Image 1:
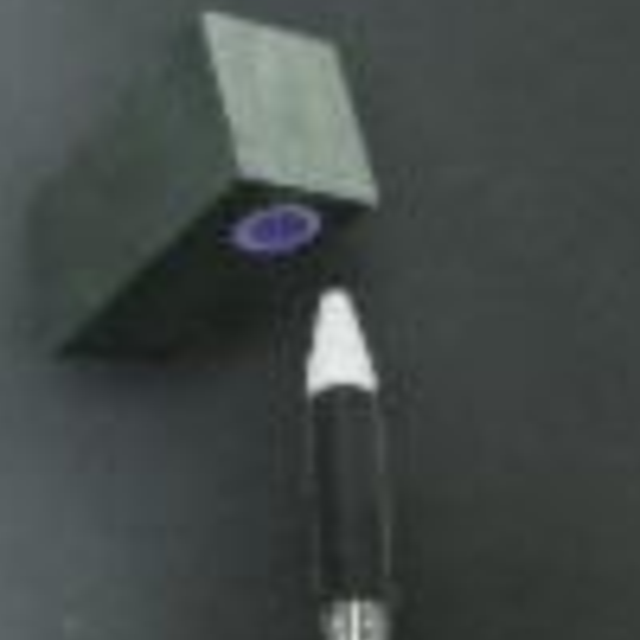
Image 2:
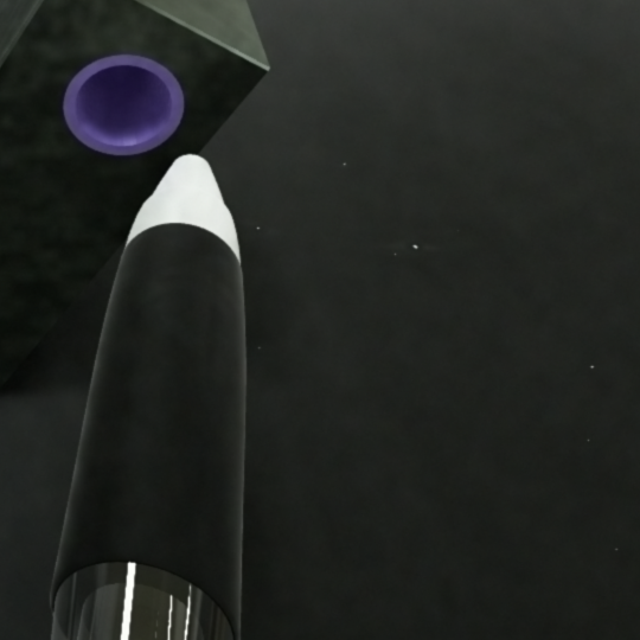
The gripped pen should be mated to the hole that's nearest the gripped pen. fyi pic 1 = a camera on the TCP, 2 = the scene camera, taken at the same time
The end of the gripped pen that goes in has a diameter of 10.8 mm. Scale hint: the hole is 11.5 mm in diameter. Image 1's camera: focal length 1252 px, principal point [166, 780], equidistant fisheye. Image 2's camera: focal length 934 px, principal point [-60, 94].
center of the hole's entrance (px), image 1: [276, 229]
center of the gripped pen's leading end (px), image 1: [334, 297]
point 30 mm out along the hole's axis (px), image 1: [314, 392]
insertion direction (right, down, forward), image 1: [-0.17, -0.98, 0.07]
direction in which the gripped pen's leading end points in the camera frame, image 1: [-0.01, -0.98, 0.17]
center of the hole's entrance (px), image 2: [123, 106]
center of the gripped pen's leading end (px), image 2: [191, 170]
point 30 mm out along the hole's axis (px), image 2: [137, 276]
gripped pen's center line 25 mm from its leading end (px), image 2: [175, 317]
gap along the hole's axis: 14.4 mm
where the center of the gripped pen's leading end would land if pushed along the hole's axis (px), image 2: [178, 98]
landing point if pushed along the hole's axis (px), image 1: [315, 221]
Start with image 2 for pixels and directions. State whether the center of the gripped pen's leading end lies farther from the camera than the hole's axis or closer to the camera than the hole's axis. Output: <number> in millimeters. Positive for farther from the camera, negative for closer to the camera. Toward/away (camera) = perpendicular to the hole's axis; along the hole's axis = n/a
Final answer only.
-0.1
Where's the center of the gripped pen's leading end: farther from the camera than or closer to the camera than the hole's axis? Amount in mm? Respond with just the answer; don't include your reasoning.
0.1 mm closer
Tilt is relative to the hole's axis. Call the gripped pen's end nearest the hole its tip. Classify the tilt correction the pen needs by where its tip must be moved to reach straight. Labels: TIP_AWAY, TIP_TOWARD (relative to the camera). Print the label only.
TIP_TOWARD
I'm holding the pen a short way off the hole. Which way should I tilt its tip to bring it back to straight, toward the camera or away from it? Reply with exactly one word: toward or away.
toward
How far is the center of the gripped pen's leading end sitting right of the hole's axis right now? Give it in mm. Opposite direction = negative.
6.5
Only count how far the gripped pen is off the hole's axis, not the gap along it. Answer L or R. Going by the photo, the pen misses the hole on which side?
R
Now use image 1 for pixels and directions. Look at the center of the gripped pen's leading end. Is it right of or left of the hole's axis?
right
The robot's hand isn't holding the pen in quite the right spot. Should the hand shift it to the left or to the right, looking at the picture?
It should shift it to the left.
